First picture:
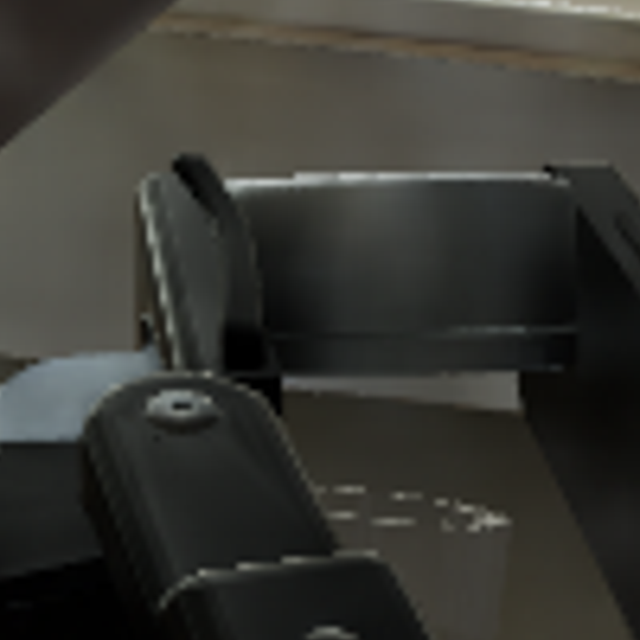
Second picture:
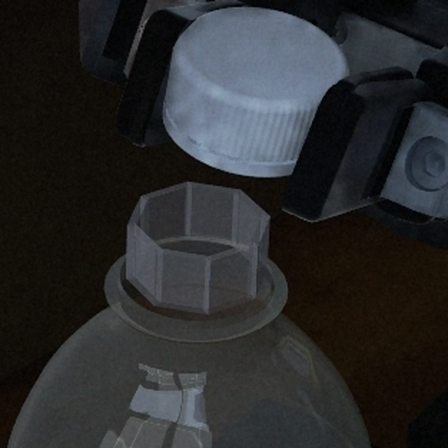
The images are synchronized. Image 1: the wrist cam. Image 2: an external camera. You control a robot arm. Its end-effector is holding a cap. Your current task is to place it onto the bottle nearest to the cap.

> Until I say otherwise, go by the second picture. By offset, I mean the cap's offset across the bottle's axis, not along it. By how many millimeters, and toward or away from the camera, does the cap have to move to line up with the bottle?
10 mm toward the camera.

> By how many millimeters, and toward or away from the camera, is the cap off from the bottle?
10 mm away from the camera.

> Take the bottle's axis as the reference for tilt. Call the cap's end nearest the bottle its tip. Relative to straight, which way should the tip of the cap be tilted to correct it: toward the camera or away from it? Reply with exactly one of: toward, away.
toward

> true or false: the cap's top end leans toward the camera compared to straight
true

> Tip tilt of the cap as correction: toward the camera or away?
As correction, the tip should be tilted 4° toward the camera.

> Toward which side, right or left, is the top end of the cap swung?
right

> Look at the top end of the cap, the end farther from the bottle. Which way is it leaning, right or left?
Right

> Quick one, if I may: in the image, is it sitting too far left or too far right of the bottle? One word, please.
right

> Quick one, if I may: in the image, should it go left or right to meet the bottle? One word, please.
left
